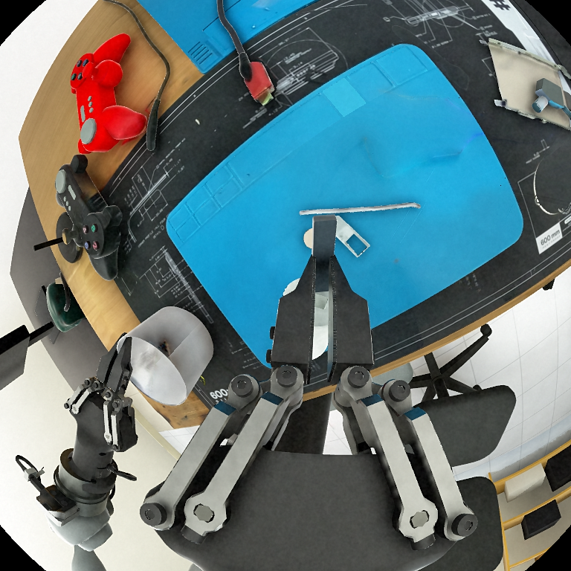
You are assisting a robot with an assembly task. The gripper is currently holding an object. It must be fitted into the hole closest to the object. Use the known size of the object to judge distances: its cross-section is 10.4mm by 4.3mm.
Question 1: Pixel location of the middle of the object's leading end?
(320, 289)
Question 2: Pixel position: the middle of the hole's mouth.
(313, 299)
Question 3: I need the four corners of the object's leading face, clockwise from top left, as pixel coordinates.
(310, 286), (328, 285), (329, 291), (311, 293)
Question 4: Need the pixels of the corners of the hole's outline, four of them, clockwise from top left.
(303, 290), (328, 297), (324, 309), (298, 302)
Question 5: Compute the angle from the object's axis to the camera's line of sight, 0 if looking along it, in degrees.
37.1°
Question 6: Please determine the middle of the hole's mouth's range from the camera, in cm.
14.6 cm
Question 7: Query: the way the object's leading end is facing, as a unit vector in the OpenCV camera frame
[0.06, 0.61, 0.79]
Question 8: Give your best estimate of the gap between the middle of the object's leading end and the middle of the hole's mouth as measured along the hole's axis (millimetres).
6 mm
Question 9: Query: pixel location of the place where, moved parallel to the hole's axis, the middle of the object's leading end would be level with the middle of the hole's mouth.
(318, 295)
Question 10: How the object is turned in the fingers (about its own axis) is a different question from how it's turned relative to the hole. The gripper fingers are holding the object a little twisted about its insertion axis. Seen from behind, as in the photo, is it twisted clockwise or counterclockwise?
Counterclockwise
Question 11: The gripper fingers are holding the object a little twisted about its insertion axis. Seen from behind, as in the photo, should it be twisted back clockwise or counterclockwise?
Clockwise
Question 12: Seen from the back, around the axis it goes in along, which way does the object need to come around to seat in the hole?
Clockwise
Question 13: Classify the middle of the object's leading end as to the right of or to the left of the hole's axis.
right
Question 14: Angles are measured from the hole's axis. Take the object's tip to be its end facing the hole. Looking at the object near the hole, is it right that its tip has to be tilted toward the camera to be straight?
Yes
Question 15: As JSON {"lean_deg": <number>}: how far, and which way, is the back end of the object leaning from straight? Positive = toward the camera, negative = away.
{"lean_deg": 3.0}
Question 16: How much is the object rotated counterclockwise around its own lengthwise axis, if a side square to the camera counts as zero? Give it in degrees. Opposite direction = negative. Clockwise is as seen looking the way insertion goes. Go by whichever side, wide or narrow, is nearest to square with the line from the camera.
10.7
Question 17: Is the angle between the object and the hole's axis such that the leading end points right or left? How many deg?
right, 6.8°
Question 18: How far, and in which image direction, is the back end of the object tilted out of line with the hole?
6.8° to the left
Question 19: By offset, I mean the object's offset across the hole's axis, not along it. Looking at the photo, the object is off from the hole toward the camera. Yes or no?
No
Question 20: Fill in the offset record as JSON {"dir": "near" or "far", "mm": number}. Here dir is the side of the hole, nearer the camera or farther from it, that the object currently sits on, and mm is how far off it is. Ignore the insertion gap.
{"dir": "far", "mm": 4}
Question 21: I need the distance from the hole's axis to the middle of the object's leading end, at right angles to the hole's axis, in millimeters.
4 mm
